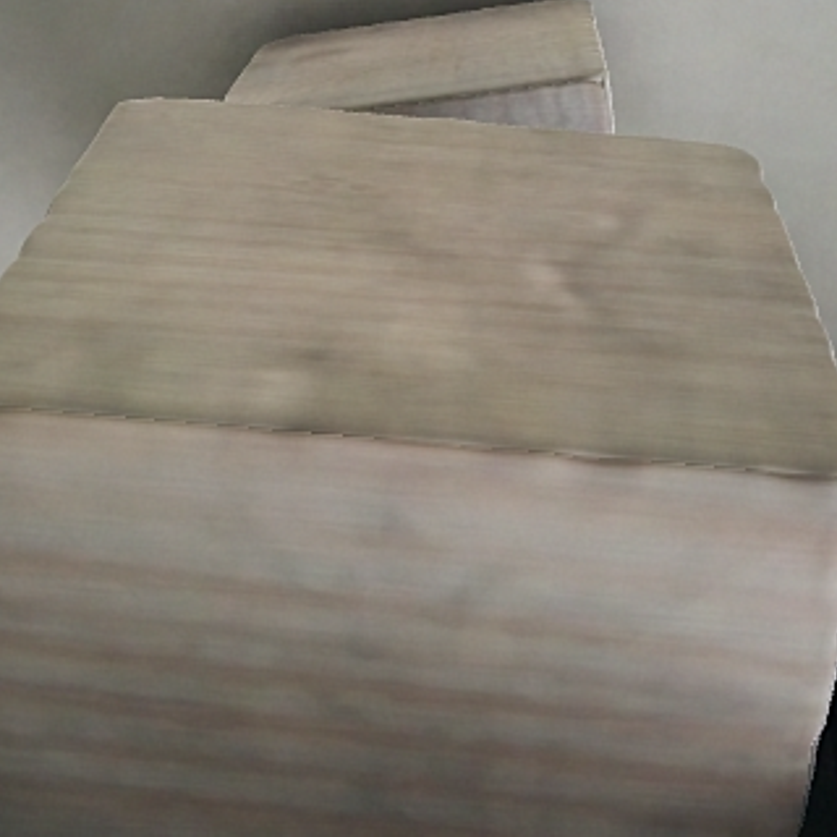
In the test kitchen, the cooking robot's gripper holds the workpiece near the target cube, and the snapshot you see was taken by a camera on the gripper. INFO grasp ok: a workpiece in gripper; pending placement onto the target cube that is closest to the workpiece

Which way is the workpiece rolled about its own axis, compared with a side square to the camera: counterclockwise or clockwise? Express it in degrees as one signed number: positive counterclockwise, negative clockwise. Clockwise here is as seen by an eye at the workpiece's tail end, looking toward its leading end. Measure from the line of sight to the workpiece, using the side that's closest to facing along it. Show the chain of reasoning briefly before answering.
Across its leading end, its midline runs from (123,364) to (712,415)
Square to the camera, that would run from (124,356) to (710,422)
So it's rolled about 2° counterclockwise
=> 2
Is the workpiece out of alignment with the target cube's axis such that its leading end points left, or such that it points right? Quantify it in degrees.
left, 1 degree
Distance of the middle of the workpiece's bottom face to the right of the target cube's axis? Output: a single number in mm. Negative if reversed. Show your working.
Leading end at (417,389), target cube at (431,295)
Gap along the axis ≈ 21.7 mm
Pushed straight on, it lands at (429,298)
Its miss has a component of 1.3 px left
Scale that way ≈ 10.39 px/mm
Offset = 1.3 / 10.39 = 0.1 mm
=> -0.1
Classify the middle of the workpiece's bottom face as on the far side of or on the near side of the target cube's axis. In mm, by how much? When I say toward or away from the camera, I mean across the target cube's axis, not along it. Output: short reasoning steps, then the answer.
Leading end at (417,389), target cube at (431,295)
Gap along the axis ≈ 21.7 mm
Pushed straight on, it lands at (429,298)
Its miss has a component of 3.1 px to the far side
Scale that way ≈ 9.71 px/mm
Offset = 3.1 / 9.71 = 0.3 mm
=> far side, 0.3 mm
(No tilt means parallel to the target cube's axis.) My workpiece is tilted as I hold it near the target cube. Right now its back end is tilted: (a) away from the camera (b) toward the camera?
a
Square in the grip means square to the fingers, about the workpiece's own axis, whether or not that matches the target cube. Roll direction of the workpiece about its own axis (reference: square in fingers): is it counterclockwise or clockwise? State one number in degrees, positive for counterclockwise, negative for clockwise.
-1
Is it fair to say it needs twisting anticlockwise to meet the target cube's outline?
Yes
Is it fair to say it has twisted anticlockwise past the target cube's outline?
No
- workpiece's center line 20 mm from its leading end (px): (402,521)
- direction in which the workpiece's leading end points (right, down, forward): [0.06, -0.44, 0.90]
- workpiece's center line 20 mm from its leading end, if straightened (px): (401,501)
